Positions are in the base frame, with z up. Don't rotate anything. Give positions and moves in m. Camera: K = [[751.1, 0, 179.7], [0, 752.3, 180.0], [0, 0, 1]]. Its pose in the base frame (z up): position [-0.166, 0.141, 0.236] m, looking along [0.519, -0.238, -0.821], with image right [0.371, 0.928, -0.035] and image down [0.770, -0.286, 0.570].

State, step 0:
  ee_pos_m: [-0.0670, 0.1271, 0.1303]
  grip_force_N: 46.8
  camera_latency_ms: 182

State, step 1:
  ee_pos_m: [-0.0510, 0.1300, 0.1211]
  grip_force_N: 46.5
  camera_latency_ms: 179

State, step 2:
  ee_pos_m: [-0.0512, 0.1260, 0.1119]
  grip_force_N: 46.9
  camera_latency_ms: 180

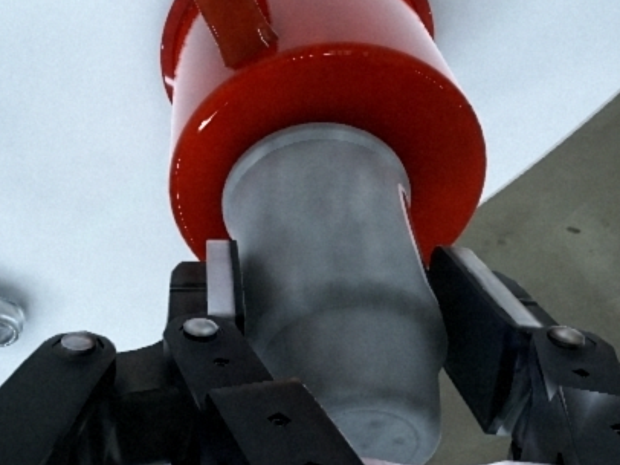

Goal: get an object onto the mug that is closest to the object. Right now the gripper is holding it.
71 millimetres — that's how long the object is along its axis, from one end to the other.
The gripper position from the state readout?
[-0.0512, 0.1260, 0.1119]
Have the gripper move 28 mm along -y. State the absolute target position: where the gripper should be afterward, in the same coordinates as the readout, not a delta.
[-0.0512, 0.0980, 0.1119]
